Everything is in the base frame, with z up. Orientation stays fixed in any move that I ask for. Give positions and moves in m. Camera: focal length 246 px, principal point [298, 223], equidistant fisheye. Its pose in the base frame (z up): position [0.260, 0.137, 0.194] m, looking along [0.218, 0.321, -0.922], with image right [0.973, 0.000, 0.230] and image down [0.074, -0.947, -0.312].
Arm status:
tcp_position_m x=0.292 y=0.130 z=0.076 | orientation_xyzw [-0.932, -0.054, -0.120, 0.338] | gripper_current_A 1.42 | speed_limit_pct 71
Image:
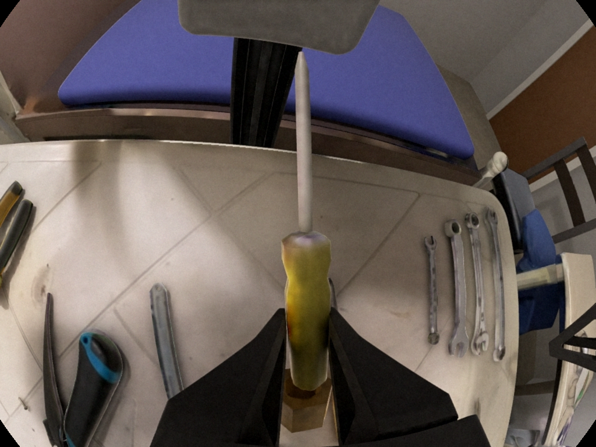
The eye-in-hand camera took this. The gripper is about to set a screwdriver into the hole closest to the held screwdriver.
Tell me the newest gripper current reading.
1.42 A
